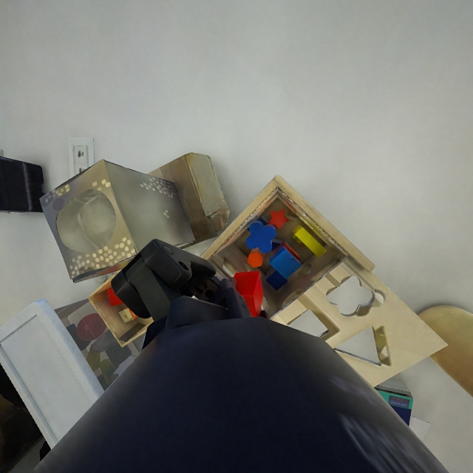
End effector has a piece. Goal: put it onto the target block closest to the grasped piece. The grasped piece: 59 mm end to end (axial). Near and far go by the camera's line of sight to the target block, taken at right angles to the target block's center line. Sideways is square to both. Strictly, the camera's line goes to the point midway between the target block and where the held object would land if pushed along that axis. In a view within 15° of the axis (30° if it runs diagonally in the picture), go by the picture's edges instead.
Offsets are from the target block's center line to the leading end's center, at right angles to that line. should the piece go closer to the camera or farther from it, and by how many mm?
closer to the camera, 5.9 mm
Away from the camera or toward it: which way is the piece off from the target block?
away
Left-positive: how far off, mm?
-4.7 mm
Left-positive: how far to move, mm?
4.7 mm
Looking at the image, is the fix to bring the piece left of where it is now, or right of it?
The fix is to bring it left.
